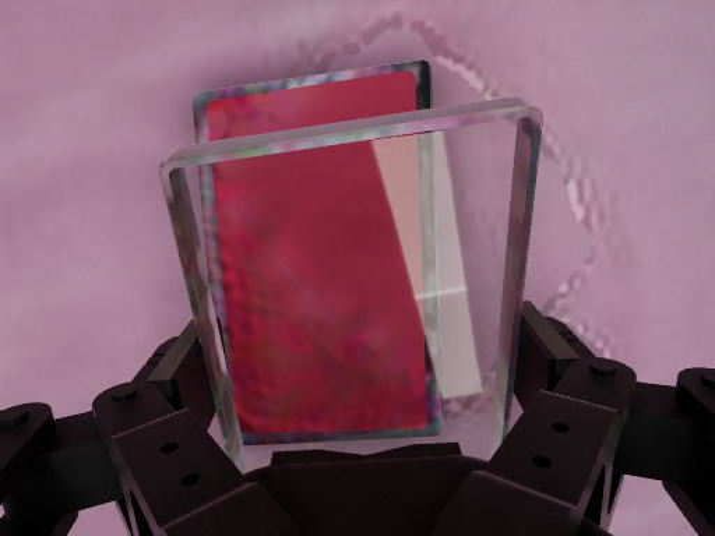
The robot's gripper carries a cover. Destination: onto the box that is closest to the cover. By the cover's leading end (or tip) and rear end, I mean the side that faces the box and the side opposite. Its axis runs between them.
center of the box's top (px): x=320, y=266
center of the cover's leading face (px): x=360, y=347
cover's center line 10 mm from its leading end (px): x=361, y=371
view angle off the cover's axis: 37.1°
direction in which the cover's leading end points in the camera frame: [-0.02, -0.47, 0.88]
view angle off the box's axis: 9.7°
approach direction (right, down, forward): [0.00, -0.16, 0.99]

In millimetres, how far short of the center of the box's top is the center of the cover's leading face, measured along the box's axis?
Hard to tell when looking along the axis: about 22 to 40 mm. A side view would help.
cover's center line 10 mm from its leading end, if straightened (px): x=360, y=359
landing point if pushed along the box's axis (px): x=359, y=320

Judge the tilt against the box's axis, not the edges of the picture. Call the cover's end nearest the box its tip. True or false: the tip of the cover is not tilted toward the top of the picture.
False

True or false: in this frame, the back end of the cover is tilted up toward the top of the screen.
False

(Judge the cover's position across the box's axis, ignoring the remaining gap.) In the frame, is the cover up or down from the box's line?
It's down from the line in the frame.

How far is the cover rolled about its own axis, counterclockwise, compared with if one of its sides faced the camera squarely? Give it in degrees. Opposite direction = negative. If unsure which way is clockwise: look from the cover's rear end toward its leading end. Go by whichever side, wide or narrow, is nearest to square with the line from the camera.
+1.3

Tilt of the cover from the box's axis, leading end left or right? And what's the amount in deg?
left, 1.2°

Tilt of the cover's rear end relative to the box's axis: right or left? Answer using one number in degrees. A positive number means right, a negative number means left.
+1.2
